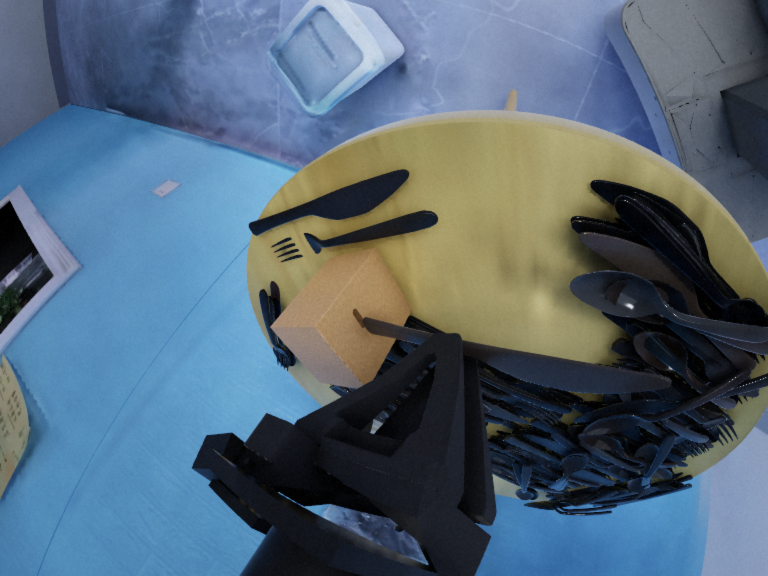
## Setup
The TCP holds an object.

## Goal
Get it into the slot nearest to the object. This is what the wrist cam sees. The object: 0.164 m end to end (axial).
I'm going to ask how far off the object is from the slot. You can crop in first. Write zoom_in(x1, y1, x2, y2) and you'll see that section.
zoom_in(340, 290, 450, 400)
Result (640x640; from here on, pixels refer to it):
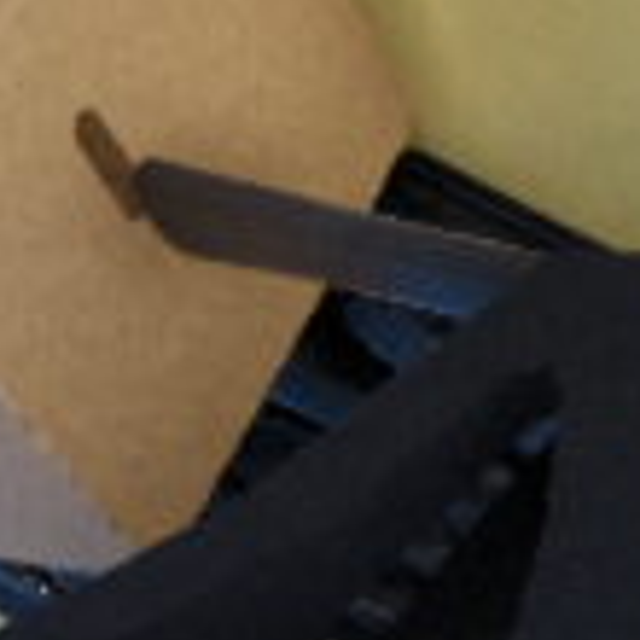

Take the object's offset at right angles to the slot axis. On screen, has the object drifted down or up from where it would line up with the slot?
Down

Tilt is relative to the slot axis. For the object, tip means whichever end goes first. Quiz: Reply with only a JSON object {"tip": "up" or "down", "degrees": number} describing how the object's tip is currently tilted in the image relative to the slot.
{"tip": "up", "degrees": 9.4}

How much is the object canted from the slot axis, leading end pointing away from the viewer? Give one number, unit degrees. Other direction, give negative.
10.1

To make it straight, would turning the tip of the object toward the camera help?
Yes

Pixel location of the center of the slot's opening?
(112, 165)

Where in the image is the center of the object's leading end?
(158, 204)

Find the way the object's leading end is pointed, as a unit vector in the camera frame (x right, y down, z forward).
[-0.65, -0.06, 0.76]

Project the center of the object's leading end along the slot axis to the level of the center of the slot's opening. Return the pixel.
(130, 205)

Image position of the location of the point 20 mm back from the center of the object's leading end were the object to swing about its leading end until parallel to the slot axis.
(307, 200)
